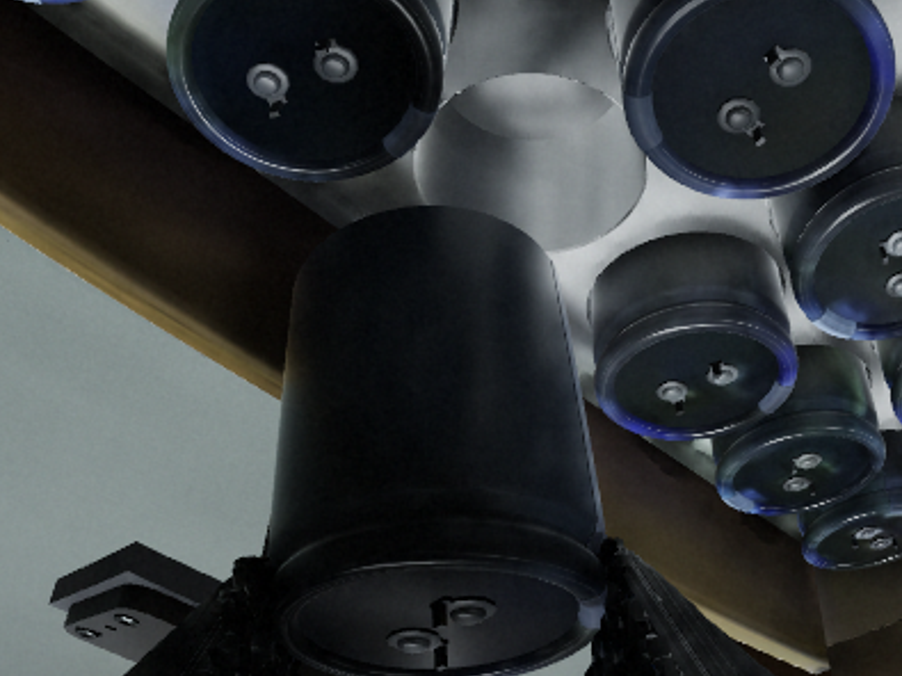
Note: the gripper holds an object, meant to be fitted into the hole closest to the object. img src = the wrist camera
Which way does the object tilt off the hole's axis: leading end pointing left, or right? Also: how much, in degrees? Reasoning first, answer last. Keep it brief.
Leading end at (427, 302)
50 mm back along its center line: (440, 634)
If it were straight, that would be at (382, 638)
The difference has a component of 58.6 px right
At about 9.2 px/mm, that's 58.6 / 9.2 = 6.4 mm
Its rear end leans asin(6.4 / 50) = 7° that way, so its leading end points left
Final answer: 7 degrees left

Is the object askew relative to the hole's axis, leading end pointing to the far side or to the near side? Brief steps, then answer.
If it were straight, the object would be seen about 49° from end-on
It's seen about 46° from end-on
Its rear end leans 49 - 46 = 3° to the near side, so its leading end points to the far side
Final answer: Far side

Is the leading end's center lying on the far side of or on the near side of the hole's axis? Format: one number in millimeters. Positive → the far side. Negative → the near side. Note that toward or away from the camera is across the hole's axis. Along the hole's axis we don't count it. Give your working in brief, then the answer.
Leading end at (427, 302), hole at (530, 172)
Gap along the axis ≈ 31.9 mm
Pushed straight in, it lands at (445, 160)
Its miss has a component of 5.7 px to the near side
Scale that way ≈ 4.55 px/mm
Offset = 5.7 / 4.55 = 1.3 mm
Final answer: -1.3

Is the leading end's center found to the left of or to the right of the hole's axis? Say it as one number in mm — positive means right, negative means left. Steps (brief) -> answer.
Leading end at (427, 302), hole at (530, 172)
Gap along the axis ≈ 31.9 mm
Pushed straight in, it lands at (445, 160)
Its miss has a component of 86.0 px left
Scale that way ≈ 5.91 px/mm
Offset = 86.0 / 5.91 = 14.6 mm
Final answer: -14.6

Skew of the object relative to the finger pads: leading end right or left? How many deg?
1 degree left
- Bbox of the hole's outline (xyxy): [415, 75, 645, 253]
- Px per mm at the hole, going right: 5.9
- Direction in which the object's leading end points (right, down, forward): [-0.02, -0.66, 0.75]
